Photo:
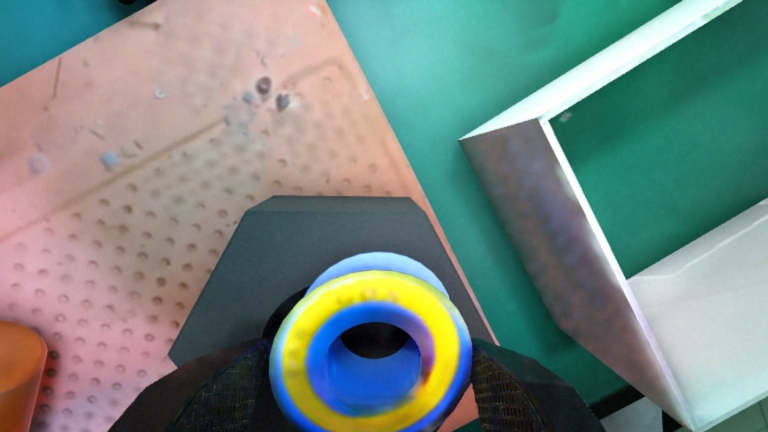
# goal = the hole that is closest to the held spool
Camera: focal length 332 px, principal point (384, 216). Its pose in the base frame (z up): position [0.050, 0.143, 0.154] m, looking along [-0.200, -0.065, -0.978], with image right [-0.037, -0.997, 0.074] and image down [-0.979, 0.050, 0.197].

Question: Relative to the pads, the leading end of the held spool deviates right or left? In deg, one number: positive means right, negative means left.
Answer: -2.1

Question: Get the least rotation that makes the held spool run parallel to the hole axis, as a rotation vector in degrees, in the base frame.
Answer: [0, -1, 0]

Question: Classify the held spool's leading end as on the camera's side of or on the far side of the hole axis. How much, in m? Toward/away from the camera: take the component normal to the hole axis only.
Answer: Camera's side, 0.0093 m

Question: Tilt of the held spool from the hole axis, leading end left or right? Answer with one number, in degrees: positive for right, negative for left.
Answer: 0.3

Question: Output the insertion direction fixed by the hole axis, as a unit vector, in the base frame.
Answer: [0.00, 0.00, -1.00]

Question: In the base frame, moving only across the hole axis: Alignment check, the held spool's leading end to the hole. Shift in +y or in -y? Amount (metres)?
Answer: +y, 0.0112 m

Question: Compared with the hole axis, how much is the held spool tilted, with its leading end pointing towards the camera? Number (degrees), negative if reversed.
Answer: -1.1

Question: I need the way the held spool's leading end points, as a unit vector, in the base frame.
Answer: [-0.02, 0.00, -1.00]
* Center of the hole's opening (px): (338, 351)
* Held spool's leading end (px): (375, 324)
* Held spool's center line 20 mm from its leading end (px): (379, 370)
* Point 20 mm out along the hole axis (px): (332, 404)
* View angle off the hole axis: 33.6°
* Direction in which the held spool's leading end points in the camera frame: [-0.07, -0.18, 0.98]
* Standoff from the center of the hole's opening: 0.0017 m
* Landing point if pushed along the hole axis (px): (375, 321)
